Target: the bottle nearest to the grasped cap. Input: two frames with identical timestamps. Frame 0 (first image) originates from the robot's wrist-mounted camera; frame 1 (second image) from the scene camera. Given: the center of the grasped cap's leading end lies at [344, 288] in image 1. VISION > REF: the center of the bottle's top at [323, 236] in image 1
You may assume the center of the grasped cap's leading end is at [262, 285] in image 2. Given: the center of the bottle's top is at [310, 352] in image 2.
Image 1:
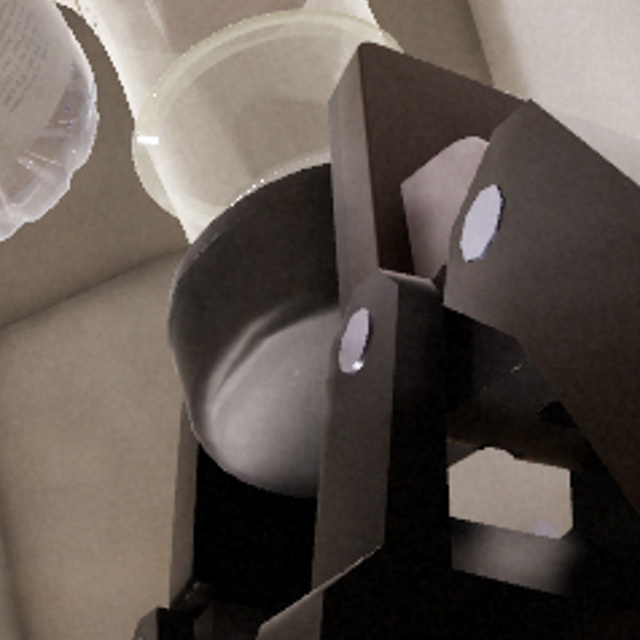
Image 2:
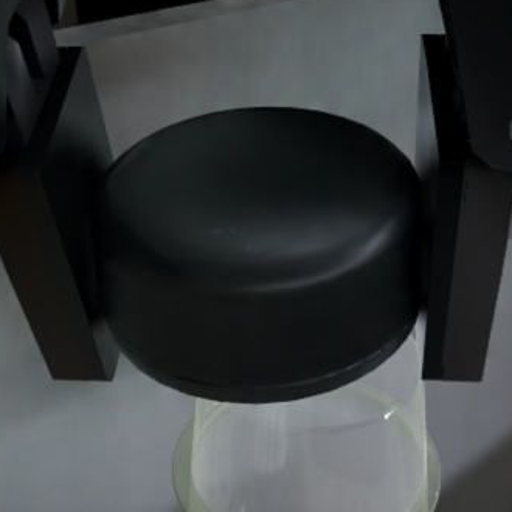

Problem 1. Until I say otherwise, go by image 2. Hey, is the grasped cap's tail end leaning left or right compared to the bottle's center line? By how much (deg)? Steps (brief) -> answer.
Leading end at [262, 285]
10 mm back along its center line: [256, 220]
If it were straight, that would be at [261, 215]
The difference has a component of 4.0 px left
At about 8.35 px/mm, that's 4.0 / 8.35 = 0.5 mm
Its tail end leans asin(0.5 / 10) = 3° that way, so its leading end points right
Answer: 3 deg left

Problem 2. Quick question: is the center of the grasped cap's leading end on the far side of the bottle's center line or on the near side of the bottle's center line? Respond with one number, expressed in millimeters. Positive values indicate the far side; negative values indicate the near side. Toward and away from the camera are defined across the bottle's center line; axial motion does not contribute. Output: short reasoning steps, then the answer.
Image 2: leading end at [262, 285], bottle at [310, 352]
Image 1: leading end at [344, 288], bottle at [323, 236]
Let g be the gap along the axis, d the offset away from image 2's camera, and s the offset to the right in image 2
s ≈ -6.4 mm
In image 2 it looks 8.0 mm out along the axis: 0.79 g + 0.61 d + 0.02 s = 8.0
In image 1 it looks -0.1 mm across the axis (right is positive): 0.8 d - 0.61 s = -0.1
Solving: g = 14.2 mm, d = -5.0 mm
Answer: -5.0

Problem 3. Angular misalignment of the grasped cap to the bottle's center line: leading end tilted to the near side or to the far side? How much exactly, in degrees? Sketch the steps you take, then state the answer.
If it were straight, the grasped cap would be seen about 57° from end-on
It's seen about 50° from end-on
Its tail end leans 57 - 50 = 7° to the near side, so its leading end points to the far side
Answer: 7 deg to the far side
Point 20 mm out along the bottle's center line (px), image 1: [376, 365]
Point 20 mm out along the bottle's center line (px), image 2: [313, 225]
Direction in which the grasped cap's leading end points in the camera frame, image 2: [0.07, 0.84, 0.54]
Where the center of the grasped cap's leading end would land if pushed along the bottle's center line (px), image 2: [263, 375]
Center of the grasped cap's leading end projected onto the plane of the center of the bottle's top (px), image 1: [307, 198]
